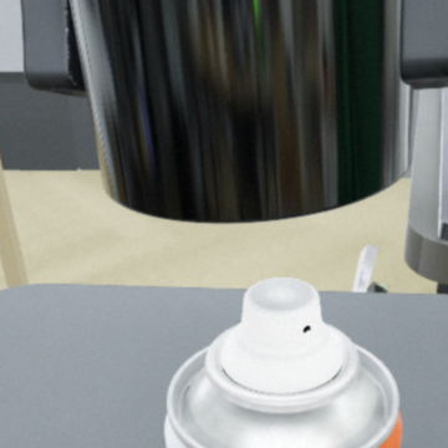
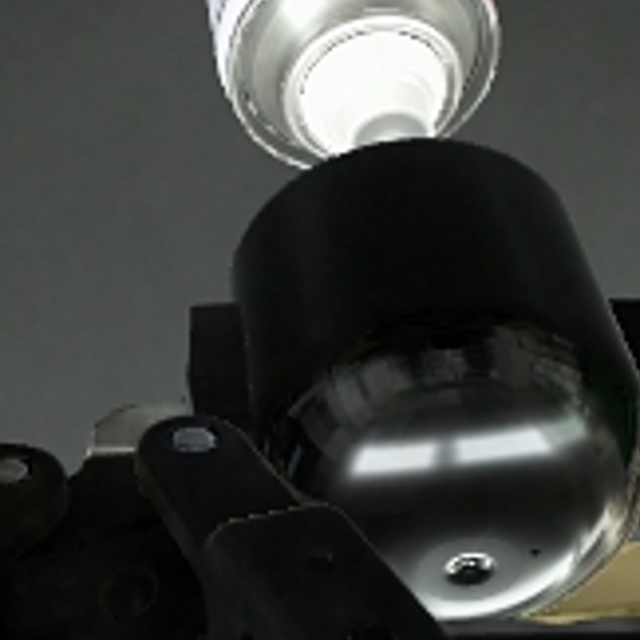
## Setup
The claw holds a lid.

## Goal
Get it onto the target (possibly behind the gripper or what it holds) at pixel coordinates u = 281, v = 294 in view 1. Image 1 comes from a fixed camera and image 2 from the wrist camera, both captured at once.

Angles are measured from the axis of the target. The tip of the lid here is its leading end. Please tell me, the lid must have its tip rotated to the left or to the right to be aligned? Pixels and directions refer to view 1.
To the left.
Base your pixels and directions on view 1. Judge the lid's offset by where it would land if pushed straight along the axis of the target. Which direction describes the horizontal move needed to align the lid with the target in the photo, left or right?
Right
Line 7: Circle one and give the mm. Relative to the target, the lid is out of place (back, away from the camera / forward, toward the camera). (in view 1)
Forward, toward the camera, 4.2 mm
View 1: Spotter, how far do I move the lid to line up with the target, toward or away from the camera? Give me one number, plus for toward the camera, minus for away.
-4.2 mm
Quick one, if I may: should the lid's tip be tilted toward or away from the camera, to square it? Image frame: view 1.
Away
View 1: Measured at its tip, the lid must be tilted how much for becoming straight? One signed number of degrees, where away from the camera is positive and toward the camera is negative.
+3.5°
